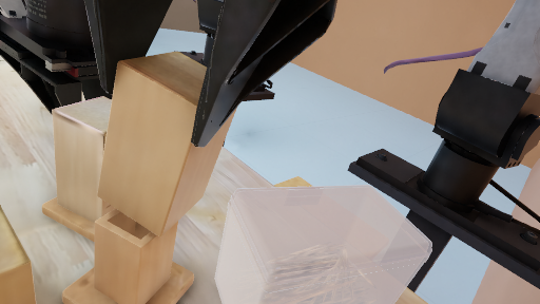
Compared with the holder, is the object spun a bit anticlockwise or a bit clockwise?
anticlockwise

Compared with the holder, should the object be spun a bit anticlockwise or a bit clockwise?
clockwise

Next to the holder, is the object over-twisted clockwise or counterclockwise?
counterclockwise

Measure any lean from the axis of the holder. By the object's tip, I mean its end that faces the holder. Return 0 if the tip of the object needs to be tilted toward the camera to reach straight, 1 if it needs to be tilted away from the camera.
0

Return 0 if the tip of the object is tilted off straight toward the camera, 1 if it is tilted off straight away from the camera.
1

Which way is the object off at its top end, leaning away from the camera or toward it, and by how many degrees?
Toward the camera, 7.1°

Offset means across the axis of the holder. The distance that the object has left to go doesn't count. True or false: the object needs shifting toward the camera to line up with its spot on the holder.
True

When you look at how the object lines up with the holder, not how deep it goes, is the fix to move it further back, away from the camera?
No

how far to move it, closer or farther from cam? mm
closer, 11.7 mm

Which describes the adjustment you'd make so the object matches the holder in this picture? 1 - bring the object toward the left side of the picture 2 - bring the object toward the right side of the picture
1

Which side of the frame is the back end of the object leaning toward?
Right

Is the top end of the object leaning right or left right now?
Right
